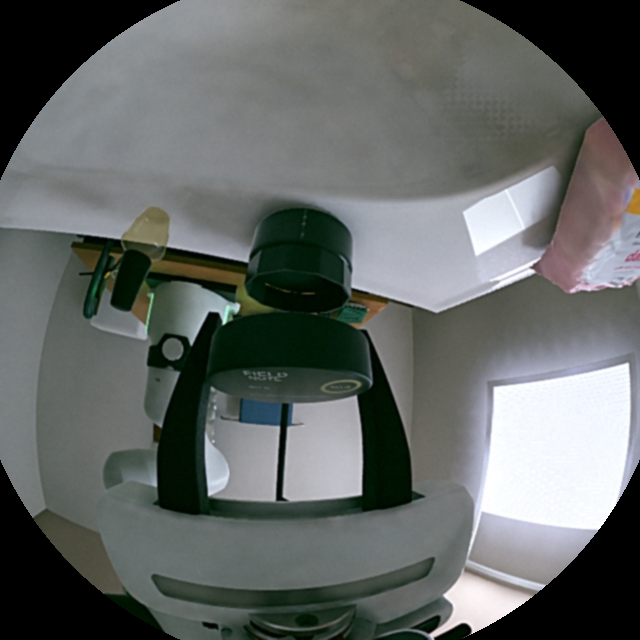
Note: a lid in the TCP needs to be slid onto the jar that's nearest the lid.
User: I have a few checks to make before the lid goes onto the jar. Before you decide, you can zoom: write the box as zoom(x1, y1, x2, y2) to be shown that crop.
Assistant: zoom(160, 160, 510, 510)
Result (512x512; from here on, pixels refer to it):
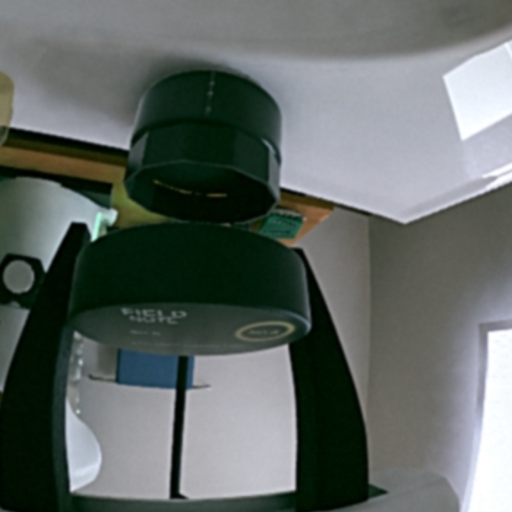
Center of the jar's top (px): (199, 199)
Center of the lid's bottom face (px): (189, 278)
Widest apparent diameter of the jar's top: 154 px
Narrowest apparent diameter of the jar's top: 61 px
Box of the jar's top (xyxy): [123, 162, 277, 224]
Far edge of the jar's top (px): (196, 224)
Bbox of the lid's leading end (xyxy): [77, 219, 304, 310]
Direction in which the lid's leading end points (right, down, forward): [-0.03, -0.88, 0.48]
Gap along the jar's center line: 38 mm
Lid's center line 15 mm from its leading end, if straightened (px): (185, 324)
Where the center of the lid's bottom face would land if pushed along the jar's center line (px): (201, 172)

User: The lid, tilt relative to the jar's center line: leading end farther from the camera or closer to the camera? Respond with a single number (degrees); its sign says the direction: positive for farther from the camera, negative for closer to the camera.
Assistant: 12

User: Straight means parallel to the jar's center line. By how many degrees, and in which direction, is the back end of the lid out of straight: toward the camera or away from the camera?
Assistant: 12°, toward the camera

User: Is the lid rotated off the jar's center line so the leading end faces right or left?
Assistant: Left

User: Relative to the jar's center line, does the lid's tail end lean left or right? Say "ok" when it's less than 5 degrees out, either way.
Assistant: ok

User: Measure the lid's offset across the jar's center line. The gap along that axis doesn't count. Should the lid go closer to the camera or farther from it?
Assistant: Farther
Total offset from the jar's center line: 25 mm
